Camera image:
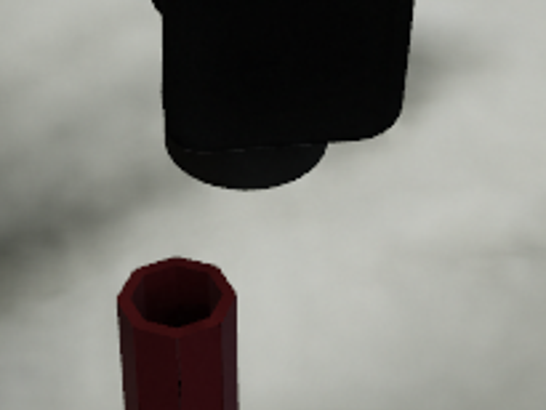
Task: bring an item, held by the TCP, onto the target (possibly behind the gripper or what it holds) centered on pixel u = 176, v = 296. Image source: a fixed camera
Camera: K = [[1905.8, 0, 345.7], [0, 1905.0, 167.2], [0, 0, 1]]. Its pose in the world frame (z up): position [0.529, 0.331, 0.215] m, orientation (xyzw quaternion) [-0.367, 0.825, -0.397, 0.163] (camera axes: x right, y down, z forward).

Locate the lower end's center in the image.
(246, 138)
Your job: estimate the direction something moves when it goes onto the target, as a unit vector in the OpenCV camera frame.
[-0.02, 0.78, 0.63]
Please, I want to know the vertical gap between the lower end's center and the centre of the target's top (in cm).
1.76 cm
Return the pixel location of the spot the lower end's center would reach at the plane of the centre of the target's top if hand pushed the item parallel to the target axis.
(248, 266)
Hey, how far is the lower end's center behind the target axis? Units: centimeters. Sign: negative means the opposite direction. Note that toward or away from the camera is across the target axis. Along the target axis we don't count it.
0.44
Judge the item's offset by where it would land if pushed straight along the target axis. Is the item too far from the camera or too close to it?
Too far from the camera, by 4.4 mm.
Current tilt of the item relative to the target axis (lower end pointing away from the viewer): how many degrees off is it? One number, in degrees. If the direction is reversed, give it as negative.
1
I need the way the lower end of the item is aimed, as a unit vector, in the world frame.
[0.03, 0.00, -1.00]
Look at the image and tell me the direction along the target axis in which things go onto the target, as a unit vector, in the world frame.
[0.00, 0.00, -1.00]
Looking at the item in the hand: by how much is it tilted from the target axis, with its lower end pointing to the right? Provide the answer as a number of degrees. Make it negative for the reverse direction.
-1
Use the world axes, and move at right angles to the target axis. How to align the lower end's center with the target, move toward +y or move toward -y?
+y
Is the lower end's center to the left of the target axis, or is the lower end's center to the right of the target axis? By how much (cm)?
right, 0.78 cm
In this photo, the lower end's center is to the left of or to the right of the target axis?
right
